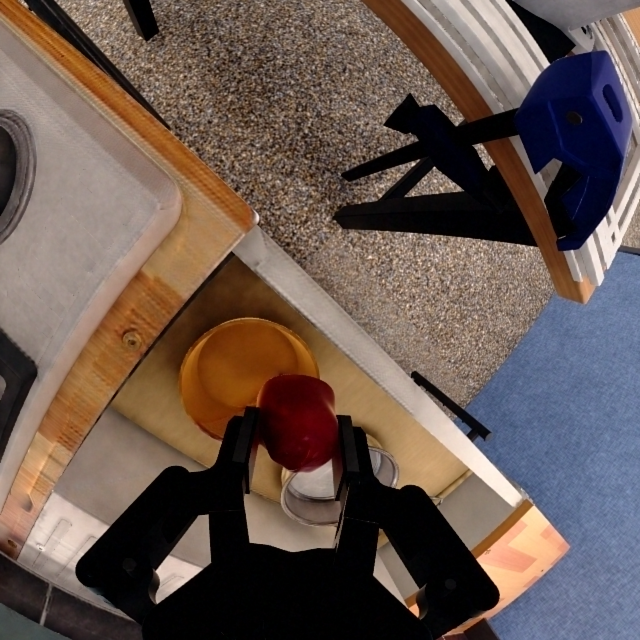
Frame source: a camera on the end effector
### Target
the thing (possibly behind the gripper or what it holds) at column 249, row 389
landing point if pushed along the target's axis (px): (289, 387)
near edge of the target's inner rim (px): (232, 325)
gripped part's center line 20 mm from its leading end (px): (299, 429)
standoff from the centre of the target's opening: 18.2 mm
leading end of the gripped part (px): (294, 403)
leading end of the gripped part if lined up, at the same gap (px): (252, 405)
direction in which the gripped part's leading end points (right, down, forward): [-0.16, -0.44, 0.88]
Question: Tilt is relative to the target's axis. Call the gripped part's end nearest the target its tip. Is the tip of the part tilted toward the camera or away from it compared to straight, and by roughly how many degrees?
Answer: Toward the camera, 9°
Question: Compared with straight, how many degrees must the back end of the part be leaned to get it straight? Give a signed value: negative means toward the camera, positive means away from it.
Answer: -9°
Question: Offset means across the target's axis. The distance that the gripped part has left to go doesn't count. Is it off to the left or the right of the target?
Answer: right
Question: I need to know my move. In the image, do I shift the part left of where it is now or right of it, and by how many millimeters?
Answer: Left of it, 22.1 mm
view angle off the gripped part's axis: 41°
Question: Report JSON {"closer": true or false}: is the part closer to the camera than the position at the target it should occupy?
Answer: {"closer": false}
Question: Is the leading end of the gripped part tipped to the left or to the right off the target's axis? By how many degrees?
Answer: 7° right
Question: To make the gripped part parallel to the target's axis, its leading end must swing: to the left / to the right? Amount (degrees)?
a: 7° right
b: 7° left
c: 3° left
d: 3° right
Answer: b
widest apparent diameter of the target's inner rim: 135 px
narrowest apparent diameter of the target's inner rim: 119 px
